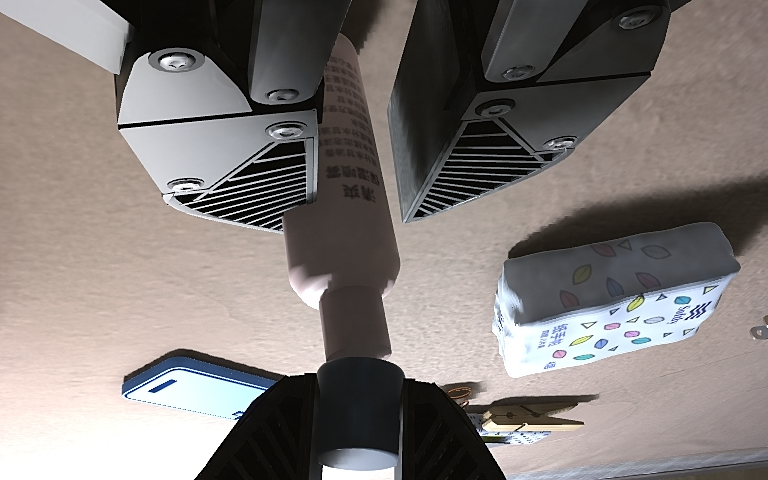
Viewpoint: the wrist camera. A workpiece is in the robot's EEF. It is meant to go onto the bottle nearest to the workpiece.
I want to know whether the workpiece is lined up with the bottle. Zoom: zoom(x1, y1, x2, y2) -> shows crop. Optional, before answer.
zoom(280, 260, 490, 470)
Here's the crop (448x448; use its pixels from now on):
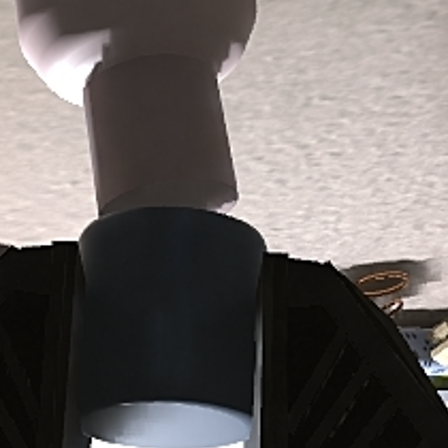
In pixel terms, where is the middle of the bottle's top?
(169, 208)
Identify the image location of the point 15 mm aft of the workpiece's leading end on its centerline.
(164, 427)
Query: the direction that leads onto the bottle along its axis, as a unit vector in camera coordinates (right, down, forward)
[-0.17, -0.84, 0.51]
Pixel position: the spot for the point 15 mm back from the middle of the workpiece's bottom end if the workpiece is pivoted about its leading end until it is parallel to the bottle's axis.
(204, 425)
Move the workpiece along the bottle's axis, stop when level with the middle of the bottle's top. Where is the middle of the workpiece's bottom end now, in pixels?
(167, 205)
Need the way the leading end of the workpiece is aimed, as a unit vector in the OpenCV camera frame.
[0.03, -0.85, 0.53]
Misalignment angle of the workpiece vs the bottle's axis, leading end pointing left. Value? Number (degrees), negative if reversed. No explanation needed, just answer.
-12
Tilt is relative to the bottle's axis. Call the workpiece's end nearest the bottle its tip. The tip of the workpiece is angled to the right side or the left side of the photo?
It is angled to the right side.
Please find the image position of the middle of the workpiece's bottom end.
(173, 238)
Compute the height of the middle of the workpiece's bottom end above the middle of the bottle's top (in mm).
3 mm
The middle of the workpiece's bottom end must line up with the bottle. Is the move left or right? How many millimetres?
0 mm
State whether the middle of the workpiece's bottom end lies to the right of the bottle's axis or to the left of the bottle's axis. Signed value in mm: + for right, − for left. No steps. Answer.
0
